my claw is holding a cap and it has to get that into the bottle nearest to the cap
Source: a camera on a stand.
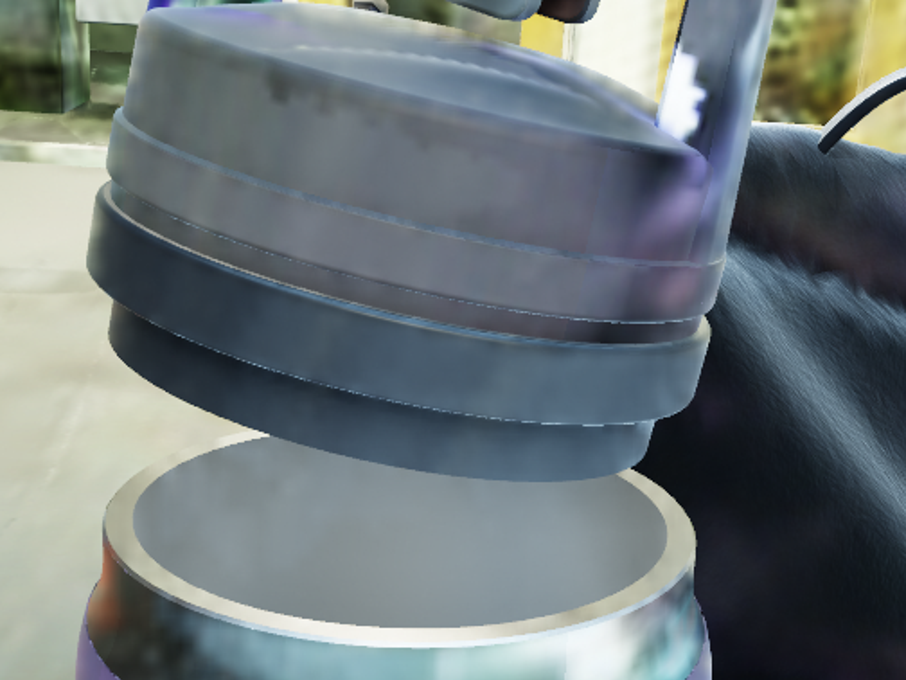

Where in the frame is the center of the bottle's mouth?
(403, 512)
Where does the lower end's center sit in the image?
(384, 379)
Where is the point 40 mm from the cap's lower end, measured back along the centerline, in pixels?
(452, 63)
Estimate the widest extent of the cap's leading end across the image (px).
548 px
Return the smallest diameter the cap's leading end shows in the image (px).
143 px
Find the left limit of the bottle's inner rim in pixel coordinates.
(133, 503)
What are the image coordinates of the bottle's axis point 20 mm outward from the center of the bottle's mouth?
(408, 367)
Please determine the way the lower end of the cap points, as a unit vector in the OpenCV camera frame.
[-0.23, 0.92, 0.32]
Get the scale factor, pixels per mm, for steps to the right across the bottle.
7.6
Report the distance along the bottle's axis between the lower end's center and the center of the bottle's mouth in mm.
18 mm
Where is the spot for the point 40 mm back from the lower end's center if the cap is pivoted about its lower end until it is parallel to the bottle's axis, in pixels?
(393, 55)
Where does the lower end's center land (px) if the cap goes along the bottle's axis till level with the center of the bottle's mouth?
(380, 511)
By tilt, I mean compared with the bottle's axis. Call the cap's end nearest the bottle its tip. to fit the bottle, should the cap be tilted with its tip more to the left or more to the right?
right
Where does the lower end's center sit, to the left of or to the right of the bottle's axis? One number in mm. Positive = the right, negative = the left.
-3
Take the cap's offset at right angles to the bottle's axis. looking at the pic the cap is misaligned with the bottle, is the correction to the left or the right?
to the right
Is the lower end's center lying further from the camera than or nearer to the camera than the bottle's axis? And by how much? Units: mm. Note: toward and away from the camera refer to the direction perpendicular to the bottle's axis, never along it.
0 mm
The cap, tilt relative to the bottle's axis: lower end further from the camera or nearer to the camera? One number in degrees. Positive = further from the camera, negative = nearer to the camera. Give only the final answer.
-2
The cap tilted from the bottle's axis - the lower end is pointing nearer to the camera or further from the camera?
Nearer
